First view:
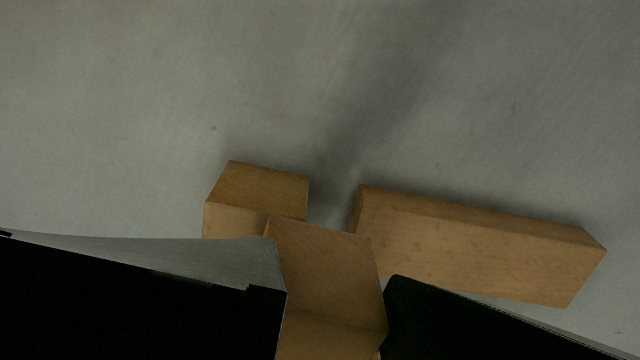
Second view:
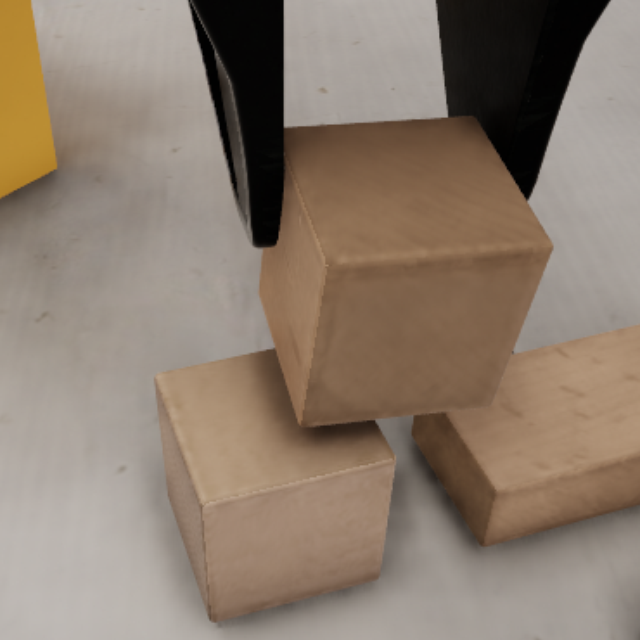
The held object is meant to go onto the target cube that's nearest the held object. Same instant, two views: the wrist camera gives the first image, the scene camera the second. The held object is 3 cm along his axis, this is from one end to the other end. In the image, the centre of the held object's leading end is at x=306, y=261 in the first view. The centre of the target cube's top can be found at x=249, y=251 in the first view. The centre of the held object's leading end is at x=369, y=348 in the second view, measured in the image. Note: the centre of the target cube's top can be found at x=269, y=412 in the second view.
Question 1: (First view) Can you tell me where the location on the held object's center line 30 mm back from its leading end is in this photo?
x=305, y=358

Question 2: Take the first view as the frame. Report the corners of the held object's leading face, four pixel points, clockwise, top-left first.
x=269, y=212, x=372, y=236, x=337, y=301, x=247, y=284

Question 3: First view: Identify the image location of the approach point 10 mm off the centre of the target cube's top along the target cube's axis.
x=242, y=273

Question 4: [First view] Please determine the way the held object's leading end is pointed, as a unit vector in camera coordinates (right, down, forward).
[-0.02, -0.55, 0.83]

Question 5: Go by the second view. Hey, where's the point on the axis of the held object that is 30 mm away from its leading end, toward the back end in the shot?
x=407, y=182

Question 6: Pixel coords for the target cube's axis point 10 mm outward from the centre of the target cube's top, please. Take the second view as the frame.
x=269, y=362

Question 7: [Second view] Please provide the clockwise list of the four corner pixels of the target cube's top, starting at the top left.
x=151, y=371, x=328, y=333, x=400, y=457, x=199, y=505

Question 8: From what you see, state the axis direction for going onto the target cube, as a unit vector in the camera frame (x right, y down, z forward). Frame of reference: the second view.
[0.03, 0.67, 0.74]

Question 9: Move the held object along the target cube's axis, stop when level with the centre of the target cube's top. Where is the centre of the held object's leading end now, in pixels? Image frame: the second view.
x=367, y=371

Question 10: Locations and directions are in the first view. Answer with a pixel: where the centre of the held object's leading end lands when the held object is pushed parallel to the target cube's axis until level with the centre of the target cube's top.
x=307, y=251

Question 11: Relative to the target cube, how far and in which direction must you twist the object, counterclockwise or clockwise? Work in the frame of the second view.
Twist it 5° counterclockwise.

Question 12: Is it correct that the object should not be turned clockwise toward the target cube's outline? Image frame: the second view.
Yes

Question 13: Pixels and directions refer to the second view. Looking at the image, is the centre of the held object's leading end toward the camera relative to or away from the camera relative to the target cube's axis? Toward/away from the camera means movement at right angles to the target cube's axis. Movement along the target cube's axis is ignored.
Away

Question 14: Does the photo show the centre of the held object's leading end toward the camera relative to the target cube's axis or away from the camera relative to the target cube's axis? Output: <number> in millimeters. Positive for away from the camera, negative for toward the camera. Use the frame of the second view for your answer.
10

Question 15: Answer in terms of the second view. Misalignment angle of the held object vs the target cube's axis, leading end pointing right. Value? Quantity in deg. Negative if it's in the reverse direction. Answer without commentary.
-5

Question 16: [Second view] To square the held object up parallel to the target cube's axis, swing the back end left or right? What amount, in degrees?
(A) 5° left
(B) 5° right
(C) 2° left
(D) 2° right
A

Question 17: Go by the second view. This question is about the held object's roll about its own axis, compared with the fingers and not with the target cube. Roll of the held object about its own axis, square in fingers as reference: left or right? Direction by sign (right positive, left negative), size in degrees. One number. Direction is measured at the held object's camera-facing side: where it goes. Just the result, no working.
-1

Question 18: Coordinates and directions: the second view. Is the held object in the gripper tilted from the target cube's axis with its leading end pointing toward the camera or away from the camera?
Away

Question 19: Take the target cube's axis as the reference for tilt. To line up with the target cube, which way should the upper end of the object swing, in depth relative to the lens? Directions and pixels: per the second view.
Away from the lens
